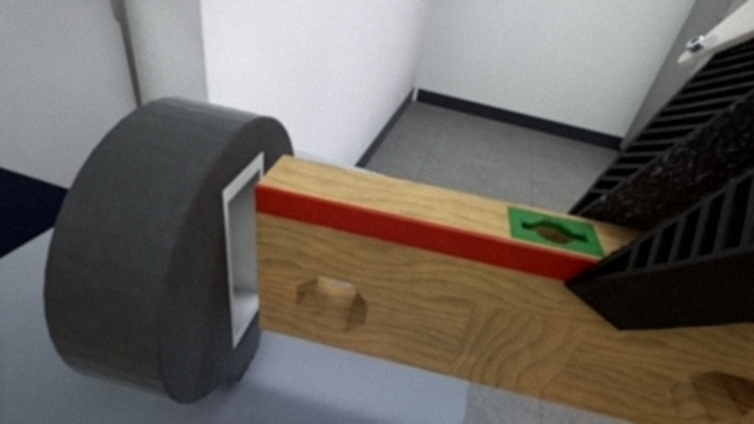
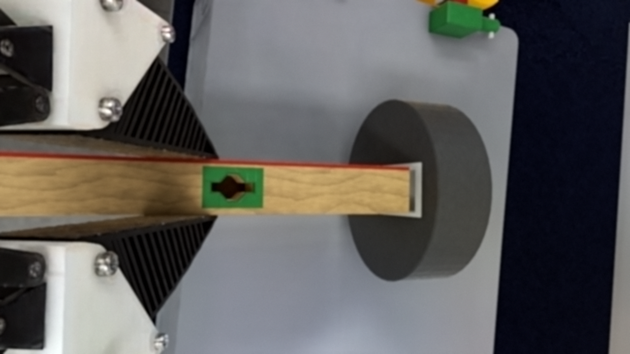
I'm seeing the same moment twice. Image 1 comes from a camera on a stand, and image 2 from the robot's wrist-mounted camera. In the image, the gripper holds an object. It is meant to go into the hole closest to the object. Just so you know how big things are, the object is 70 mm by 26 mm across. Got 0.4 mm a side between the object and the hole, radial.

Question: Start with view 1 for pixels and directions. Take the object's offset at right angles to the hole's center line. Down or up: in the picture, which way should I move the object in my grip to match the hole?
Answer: down
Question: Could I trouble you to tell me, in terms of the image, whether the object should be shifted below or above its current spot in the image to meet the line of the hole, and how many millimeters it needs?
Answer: Below, 6.3 mm
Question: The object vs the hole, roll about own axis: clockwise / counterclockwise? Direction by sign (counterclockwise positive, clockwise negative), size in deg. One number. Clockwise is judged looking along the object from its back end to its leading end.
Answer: -1
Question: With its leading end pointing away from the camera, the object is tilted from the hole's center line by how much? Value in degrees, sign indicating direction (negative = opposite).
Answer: +1
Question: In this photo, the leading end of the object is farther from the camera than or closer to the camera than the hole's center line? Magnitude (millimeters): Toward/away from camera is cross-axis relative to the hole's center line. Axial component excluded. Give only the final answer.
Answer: Closer, 6.1 mm
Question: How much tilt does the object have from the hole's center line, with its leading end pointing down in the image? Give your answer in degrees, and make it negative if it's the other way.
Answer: +1
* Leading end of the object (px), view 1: [270, 245]
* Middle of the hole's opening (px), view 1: [247, 256]
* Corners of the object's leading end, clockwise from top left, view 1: [283, 154], [282, 287], [258, 328], [253, 186]
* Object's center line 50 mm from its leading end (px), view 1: [392, 274]
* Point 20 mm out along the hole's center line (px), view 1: [293, 268]
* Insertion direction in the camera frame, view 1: [-0.97, -0.23, 0.08]
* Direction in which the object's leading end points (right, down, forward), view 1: [-0.97, -0.21, 0.09]
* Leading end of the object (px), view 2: [377, 189]
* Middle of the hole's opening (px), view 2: [384, 189]
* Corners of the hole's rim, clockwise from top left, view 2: [359, 171], [415, 166], [415, 212], [359, 208]
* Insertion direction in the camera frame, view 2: [0.93, 0.03, 0.38]
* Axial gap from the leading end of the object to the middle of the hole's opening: 10.0 mm
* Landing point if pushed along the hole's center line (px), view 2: [391, 189]
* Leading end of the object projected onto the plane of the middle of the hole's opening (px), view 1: [246, 240]
